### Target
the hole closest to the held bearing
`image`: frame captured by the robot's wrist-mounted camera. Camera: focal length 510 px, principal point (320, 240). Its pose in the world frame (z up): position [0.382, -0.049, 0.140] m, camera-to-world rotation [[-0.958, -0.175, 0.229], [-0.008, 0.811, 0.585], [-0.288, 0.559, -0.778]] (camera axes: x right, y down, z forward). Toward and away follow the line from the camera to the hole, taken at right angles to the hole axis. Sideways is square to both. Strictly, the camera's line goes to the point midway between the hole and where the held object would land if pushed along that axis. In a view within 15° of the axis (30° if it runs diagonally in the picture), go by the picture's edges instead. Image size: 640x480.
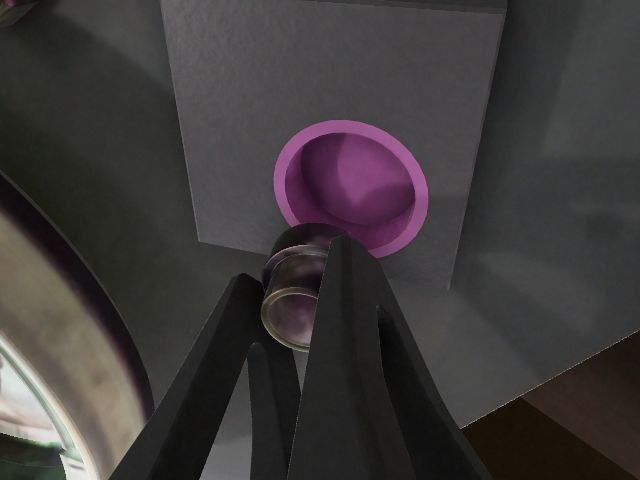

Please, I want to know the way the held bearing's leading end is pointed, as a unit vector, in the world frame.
[0.08, 0.00, -1.00]
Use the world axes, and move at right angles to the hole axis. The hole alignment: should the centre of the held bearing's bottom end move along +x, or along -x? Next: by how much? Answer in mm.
4 mm -x
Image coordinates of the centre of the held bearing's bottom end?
(322, 265)
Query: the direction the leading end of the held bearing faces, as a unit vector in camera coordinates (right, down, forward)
[0.21, -0.57, 0.80]
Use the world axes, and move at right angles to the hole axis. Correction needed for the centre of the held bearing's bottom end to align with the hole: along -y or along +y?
-y
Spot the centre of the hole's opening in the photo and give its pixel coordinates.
(347, 195)
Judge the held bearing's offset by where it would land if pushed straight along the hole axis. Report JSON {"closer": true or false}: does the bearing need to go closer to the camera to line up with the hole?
{"closer": true}
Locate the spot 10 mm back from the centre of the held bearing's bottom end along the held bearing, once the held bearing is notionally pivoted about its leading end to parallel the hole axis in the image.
(309, 292)
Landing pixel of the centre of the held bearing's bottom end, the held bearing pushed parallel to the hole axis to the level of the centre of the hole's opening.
(328, 251)
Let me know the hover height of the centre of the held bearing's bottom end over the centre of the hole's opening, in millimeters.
5
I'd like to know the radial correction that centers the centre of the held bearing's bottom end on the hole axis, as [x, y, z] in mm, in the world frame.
[-4.2, -16.5, 0.0]
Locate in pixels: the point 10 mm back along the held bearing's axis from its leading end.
(312, 292)
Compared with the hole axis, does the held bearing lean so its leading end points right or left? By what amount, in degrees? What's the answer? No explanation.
4.5° left
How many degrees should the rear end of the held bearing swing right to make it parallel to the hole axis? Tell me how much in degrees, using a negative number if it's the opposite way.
-4.5
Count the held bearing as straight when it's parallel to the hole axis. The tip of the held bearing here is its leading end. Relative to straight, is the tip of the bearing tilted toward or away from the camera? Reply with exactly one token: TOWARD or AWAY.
AWAY
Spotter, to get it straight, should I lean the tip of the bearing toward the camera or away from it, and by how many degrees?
Toward the camera, 1.8°
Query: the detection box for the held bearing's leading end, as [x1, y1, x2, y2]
[271, 220, 374, 304]
